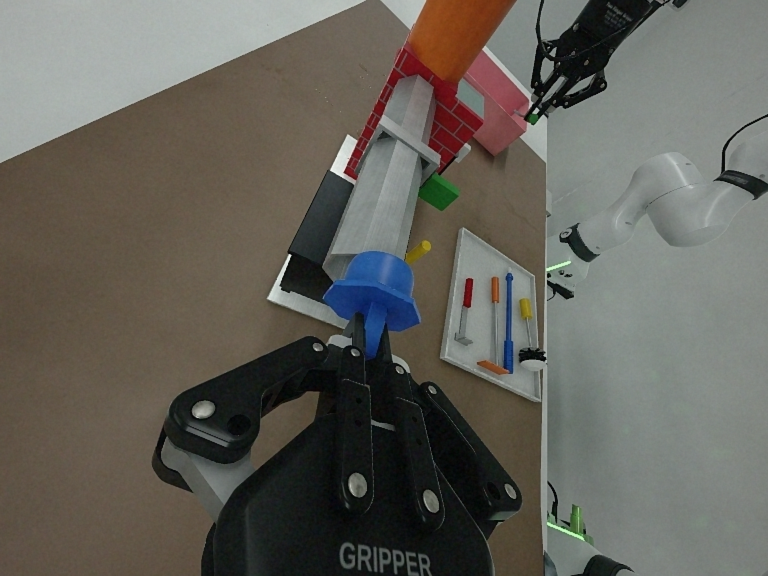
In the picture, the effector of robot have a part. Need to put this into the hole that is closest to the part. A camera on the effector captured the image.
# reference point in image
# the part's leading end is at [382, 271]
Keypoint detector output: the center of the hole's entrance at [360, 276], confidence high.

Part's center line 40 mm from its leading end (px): [368, 320]
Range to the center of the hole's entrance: 20.4 cm
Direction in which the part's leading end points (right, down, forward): [0.22, -0.84, 0.50]
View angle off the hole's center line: 60°
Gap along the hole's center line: 0.0012 m
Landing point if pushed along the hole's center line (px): [382, 269]
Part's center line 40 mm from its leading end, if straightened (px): [369, 321]
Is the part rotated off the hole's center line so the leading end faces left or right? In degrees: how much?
Right, 1°
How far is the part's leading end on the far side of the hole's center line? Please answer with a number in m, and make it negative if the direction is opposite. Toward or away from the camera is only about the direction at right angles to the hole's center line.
-0.0189
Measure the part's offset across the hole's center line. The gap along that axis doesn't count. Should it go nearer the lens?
No
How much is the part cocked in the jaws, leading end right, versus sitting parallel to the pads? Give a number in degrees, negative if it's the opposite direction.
-2
